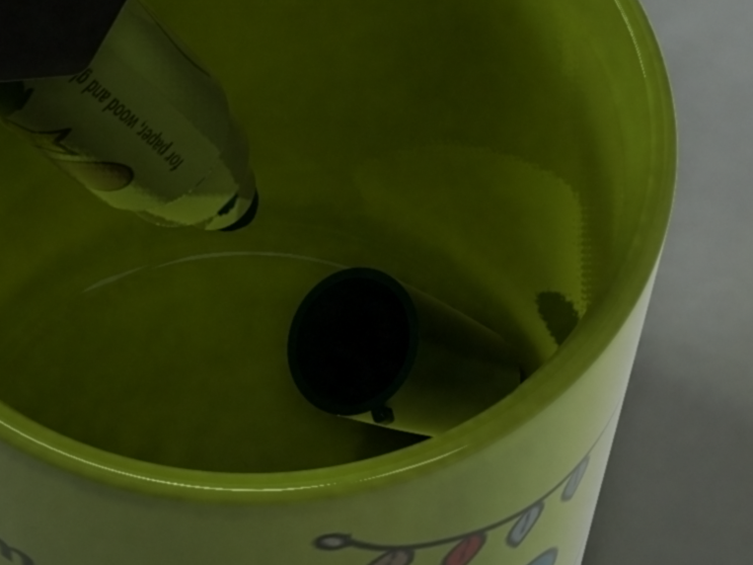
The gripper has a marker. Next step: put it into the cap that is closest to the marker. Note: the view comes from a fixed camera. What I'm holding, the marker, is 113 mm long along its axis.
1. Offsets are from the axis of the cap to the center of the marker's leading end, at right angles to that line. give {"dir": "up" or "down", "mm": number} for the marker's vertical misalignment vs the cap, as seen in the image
{"dir": "up", "mm": 8.7}
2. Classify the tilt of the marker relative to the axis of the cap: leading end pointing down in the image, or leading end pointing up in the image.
down
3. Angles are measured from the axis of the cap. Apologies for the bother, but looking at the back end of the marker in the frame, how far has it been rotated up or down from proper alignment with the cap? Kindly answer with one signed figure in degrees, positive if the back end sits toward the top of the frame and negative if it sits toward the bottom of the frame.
+9.3°
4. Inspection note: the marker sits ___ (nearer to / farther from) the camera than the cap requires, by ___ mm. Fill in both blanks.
Nearer to, 3.0 mm
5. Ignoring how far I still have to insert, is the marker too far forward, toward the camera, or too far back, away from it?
It's too far forward.
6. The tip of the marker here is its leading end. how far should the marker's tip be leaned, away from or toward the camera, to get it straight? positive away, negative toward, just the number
-6.2°
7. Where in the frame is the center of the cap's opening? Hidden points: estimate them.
(352, 341)
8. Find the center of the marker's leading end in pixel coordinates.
(241, 213)
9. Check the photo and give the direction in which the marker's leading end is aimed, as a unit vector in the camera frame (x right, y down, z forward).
[0.26, 0.37, 0.89]
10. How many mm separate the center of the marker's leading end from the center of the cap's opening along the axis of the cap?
35.7 mm
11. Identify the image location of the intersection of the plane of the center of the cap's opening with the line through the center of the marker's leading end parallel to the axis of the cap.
(400, 279)
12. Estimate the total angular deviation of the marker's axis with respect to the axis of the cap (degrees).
11.1
